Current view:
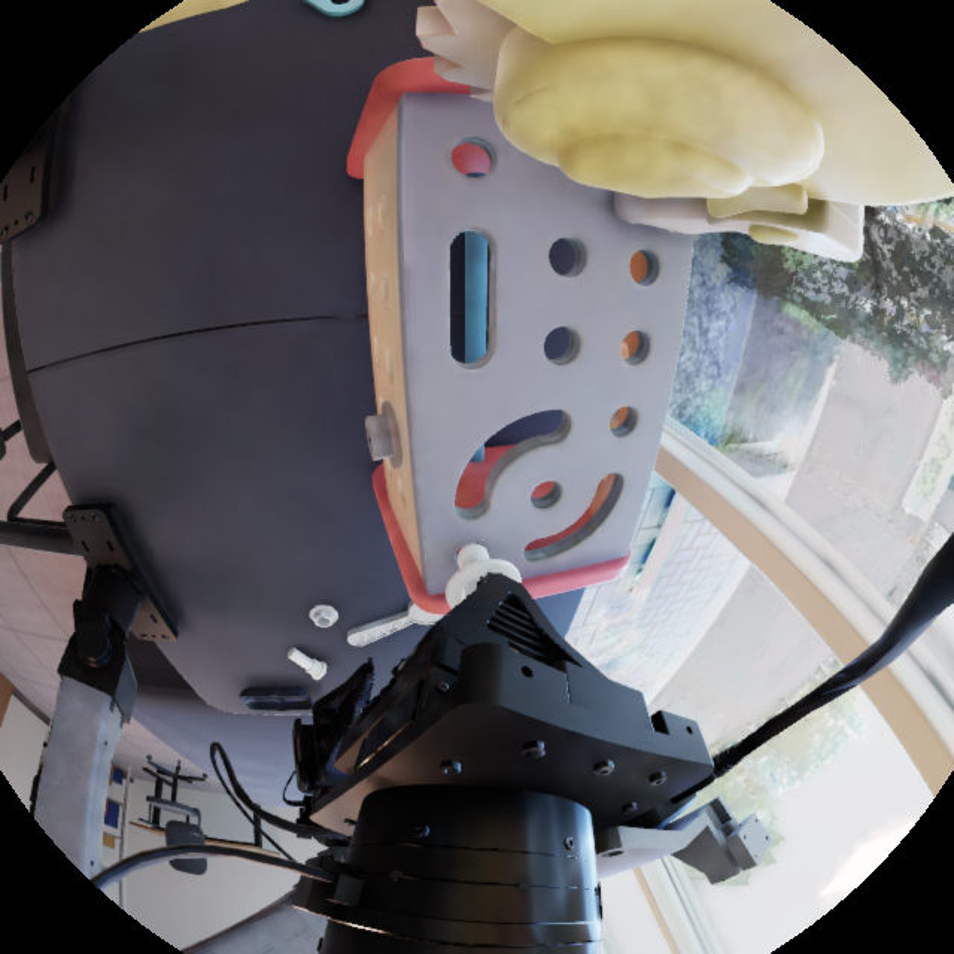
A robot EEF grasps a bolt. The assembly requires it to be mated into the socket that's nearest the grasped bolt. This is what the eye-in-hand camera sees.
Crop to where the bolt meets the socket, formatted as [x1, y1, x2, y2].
[430, 480, 580, 630]
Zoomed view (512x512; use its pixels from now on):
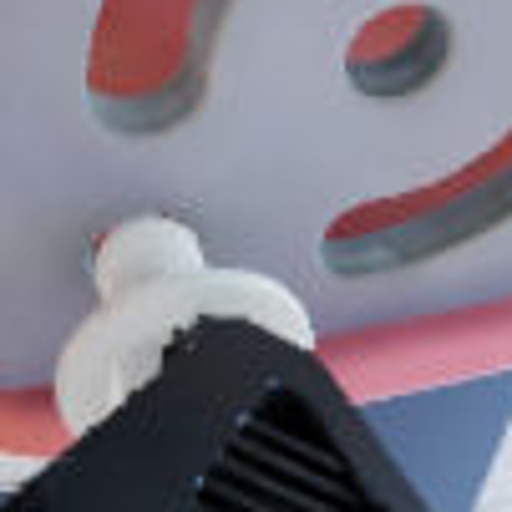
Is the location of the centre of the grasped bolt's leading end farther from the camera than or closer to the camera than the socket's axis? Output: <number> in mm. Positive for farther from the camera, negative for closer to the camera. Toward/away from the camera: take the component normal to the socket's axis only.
-1.8
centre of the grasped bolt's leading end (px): (142, 249)
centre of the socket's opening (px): (142, 255)
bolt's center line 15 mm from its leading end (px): (168, 322)
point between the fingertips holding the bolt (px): (213, 402)
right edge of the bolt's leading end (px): (187, 233)
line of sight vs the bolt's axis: 44°
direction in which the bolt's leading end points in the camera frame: [-0.24, -0.51, 0.83]
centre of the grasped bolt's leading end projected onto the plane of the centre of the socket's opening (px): (141, 246)
